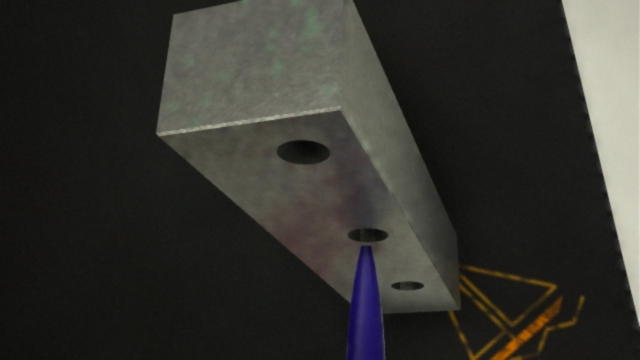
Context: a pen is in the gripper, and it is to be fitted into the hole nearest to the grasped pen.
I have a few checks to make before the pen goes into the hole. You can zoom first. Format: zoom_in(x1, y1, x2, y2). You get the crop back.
zoom_in(270, 170, 460, 360)
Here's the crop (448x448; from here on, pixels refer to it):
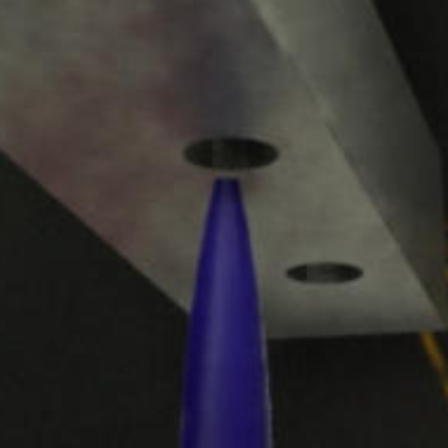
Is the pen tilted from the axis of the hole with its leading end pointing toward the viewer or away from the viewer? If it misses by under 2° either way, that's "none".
Toward
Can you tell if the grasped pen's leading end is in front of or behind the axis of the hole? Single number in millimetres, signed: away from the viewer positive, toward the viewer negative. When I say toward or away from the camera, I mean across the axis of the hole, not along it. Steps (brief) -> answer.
Leading end at [226, 178], hole at [231, 154]
Gap along the axis ≈ 1.4 mm
Pushed straight in, it lands at [226, 166]
Its miss has a component of 11.8 px away from the viewer
Scale that way ≈ 3.3 px/mm
Offset = 11.8 / 3.3 = 3.6 mm
Final answer: 3.6
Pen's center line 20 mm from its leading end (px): [225, 377]
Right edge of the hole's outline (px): [279, 154]
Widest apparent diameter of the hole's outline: 96 px
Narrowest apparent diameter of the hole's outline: 33 px
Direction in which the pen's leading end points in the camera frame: [0.02, -0.99, 0.17]
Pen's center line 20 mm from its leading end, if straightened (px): [226, 373]
